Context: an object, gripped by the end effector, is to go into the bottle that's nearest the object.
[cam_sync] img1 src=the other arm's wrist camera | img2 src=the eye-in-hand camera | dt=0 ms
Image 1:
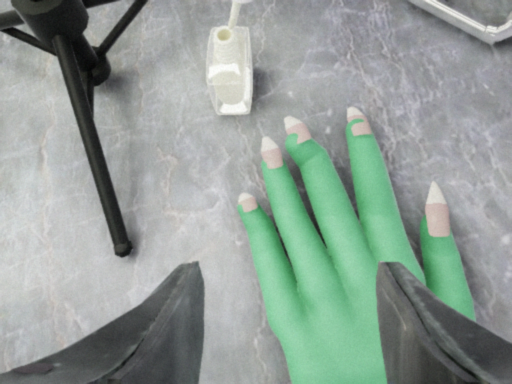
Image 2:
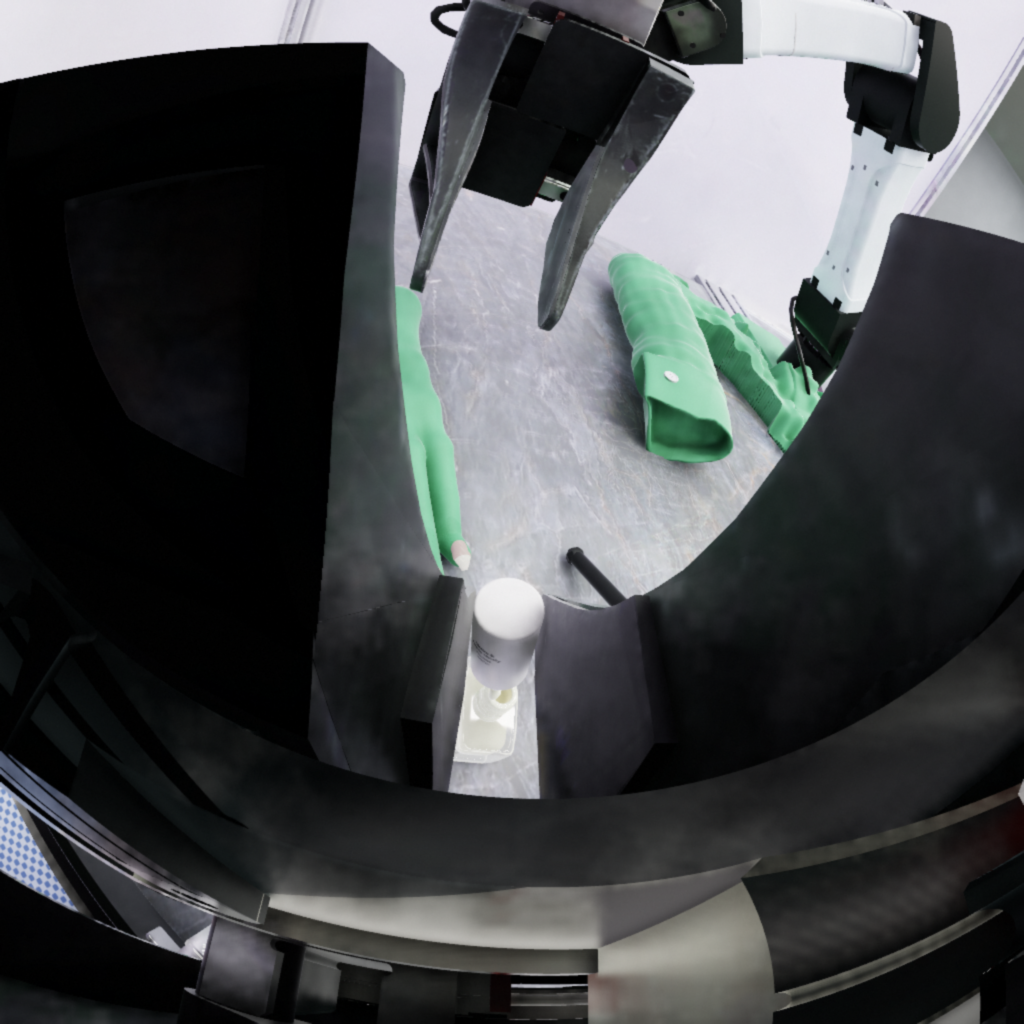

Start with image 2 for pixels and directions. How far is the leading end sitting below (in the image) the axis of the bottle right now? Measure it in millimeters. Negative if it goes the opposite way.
2
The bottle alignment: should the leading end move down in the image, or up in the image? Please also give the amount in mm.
Up, 2 mm
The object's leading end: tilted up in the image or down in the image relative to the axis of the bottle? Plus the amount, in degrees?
Down, 1.7°
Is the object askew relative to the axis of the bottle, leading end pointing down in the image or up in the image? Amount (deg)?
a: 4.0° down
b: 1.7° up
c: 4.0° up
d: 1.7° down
d
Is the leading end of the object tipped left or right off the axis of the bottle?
Right
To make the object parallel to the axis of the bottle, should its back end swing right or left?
Right
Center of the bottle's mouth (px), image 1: (224, 34)
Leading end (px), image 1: (231, 28)
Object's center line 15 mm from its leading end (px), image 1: (236, 7)
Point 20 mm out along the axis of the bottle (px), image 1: (217, 5)
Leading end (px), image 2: (494, 696)
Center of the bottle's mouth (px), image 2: (502, 693)
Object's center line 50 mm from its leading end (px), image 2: (506, 624)
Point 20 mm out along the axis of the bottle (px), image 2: (527, 673)
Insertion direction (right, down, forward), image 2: [-0.36, 0.59, 0.73]
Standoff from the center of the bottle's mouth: 2 mm
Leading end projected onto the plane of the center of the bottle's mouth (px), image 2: (492, 698)
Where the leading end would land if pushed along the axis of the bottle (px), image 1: (231, 30)
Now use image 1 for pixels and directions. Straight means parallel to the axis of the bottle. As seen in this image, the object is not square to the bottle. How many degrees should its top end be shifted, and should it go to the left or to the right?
15.6 degrees, to the left
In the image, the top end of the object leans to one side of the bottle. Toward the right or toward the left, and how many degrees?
Toward the right, 15.6°
